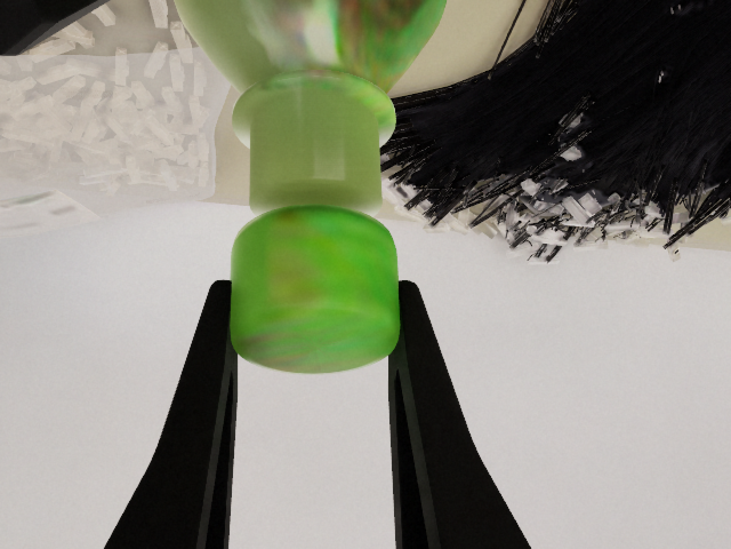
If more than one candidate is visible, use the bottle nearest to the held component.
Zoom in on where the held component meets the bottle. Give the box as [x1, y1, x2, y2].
[180, 160, 430, 410]
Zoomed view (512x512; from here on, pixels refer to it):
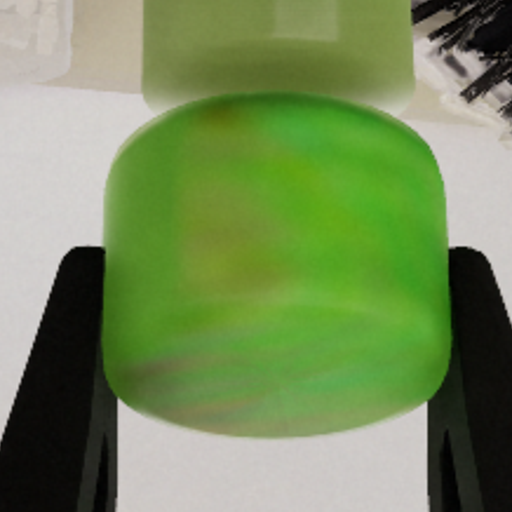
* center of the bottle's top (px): [279, 94]
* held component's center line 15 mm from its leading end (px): [277, 336]
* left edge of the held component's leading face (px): [106, 186]
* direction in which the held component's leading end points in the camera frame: [-0.04, -0.87, 0.49]
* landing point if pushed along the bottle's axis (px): [275, 111]

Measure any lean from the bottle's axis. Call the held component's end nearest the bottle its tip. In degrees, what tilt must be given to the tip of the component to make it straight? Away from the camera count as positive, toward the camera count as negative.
-9.8°

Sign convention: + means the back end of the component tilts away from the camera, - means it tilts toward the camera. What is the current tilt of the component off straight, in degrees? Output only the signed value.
-9.8

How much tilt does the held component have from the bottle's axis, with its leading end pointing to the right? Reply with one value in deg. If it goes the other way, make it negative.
0.0

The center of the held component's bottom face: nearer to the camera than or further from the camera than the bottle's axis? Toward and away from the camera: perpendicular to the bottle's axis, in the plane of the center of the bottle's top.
further
